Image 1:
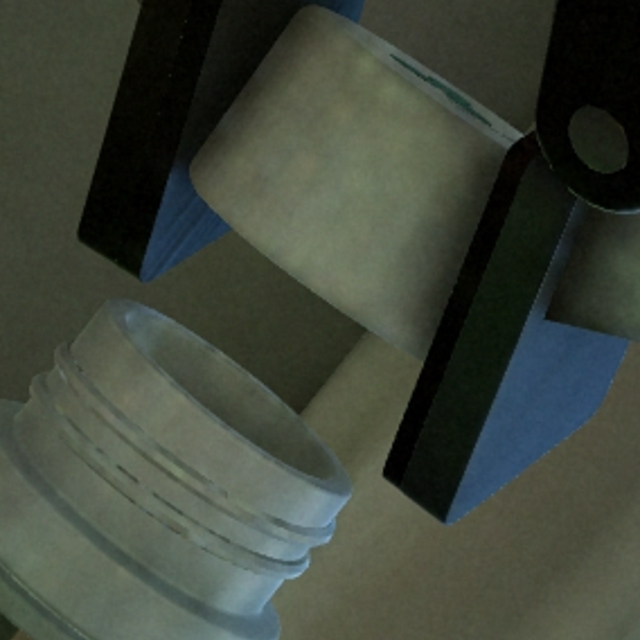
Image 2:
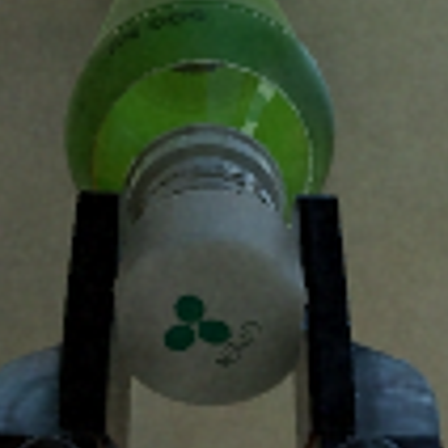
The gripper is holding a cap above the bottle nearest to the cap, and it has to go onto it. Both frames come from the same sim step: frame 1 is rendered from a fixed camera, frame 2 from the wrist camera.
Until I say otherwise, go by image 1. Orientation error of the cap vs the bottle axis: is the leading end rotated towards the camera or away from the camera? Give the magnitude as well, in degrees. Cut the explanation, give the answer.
1 degree towards
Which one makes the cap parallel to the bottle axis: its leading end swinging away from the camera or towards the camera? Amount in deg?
1 degree away
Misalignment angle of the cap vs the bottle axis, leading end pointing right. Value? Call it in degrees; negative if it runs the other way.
3
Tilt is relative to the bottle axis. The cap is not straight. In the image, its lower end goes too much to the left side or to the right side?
right
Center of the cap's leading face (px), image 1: (336, 281)
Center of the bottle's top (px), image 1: (231, 393)
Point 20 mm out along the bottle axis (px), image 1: (384, 198)
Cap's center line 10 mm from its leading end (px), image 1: (408, 179)
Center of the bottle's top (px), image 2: (207, 248)
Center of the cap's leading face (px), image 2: (211, 271)
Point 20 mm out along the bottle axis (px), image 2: (211, 308)
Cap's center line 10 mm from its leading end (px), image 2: (209, 303)
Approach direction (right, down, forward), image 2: [-0.12, -0.44, 0.89]
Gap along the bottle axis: 12.1 mm
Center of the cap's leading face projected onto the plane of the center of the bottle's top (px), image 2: (208, 237)
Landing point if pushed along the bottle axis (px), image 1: (244, 398)
